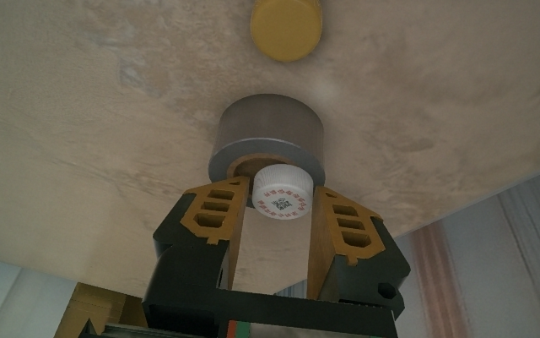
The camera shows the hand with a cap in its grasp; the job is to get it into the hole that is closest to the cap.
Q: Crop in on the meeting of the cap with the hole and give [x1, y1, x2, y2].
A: [200, 100, 370, 270]
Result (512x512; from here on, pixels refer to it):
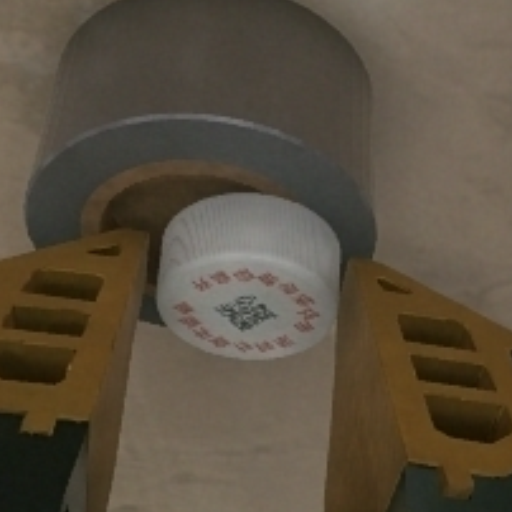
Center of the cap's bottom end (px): [250, 251]
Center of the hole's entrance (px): [198, 239]
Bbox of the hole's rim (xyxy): [99, 173, 298, 295]
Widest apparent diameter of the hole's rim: 200 px
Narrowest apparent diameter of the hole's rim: 120 px
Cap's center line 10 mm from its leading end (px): [247, 298]
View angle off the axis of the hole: 53 degrees
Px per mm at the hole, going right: 5.9

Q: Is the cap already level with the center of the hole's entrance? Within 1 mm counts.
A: Yes
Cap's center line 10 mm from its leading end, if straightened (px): [247, 299]

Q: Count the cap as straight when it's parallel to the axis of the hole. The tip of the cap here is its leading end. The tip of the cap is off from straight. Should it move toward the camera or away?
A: toward

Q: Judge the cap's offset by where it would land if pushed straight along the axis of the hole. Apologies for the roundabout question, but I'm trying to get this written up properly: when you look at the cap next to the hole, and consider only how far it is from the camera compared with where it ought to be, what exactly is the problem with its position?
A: It's too far from the camera

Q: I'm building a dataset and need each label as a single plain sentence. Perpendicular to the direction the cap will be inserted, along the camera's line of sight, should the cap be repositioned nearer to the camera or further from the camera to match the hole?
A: It should be repositioned nearer to the camera.
